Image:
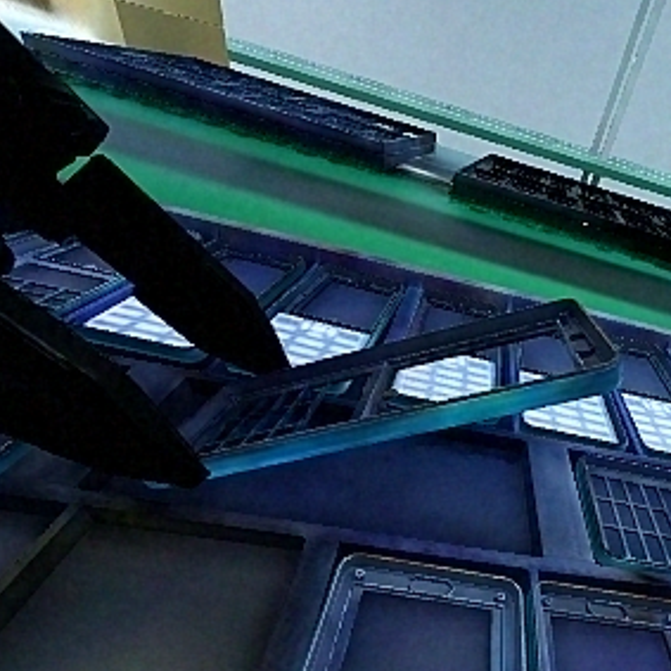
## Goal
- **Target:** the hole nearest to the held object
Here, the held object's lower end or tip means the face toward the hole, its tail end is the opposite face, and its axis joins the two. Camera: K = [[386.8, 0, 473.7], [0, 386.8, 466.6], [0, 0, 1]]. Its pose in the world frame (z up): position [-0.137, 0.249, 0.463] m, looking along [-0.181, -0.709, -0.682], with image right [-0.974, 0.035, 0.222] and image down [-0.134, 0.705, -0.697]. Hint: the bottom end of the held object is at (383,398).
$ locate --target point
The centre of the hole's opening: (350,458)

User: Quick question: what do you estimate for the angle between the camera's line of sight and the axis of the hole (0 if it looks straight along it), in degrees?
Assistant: 45°
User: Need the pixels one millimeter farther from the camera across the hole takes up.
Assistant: 1.9
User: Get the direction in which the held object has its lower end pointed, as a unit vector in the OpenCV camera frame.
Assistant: [0.24, 0.77, 0.59]
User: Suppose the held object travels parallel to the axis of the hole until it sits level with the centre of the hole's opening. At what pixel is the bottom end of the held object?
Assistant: (378,467)
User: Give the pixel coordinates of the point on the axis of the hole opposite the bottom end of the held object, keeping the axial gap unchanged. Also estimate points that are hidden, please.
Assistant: (351,387)
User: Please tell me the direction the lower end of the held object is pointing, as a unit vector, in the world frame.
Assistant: [-0.44, 0.13, -0.89]
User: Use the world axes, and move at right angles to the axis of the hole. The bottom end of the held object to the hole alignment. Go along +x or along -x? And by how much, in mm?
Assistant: +x, 10.2 mm
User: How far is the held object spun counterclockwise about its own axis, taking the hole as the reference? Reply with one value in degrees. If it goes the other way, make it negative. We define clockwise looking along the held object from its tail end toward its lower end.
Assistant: 1
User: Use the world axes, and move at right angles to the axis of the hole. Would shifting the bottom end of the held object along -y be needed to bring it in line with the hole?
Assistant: yes
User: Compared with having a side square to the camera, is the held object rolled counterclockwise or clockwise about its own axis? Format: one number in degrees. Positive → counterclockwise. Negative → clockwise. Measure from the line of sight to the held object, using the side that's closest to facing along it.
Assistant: -20
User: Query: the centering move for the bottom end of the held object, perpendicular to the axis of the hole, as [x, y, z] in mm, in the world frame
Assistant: [10.2, -3.0, 0.0]
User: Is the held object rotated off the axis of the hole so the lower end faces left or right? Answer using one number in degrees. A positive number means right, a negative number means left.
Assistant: 25
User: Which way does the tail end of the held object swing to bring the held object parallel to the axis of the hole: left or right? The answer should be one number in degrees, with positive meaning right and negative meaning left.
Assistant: 25
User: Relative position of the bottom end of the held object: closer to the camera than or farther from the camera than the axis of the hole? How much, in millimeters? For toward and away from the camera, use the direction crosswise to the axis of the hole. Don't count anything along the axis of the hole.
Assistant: closer, 4.3 mm
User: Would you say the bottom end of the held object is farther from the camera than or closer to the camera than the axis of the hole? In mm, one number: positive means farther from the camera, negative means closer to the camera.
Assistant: -4.3
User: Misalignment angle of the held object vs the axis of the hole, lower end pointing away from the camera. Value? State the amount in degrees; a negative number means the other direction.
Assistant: -12
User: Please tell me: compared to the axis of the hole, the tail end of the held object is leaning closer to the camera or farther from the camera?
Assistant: farther
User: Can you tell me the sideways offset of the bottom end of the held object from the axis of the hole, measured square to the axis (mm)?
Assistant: 10.6 mm
